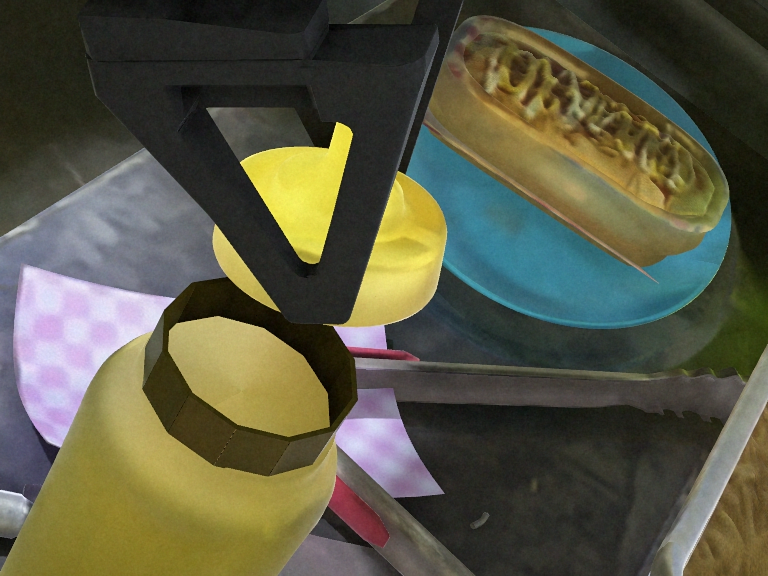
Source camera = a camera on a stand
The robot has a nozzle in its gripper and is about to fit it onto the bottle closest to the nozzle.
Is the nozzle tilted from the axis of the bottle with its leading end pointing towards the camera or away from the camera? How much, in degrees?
towards, 4°

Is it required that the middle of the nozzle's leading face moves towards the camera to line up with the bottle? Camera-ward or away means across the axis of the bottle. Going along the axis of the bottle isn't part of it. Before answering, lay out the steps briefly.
Leading end at (325, 260), bottle at (261, 355)
Gap along the axis ≈ 12.9 mm
Pushed straight on, it lands at (304, 294)
Its miss has a component of 73.8 px away from the camera
Scale that way ≈ 2.74 px/mm
Offset = 73.8 / 2.74 = 26.9 mm
Answer: yes
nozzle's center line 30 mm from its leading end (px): (346, 155)
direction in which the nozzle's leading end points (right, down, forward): [-0.19, 0.81, 0.56]
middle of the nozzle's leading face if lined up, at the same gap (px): (282, 320)
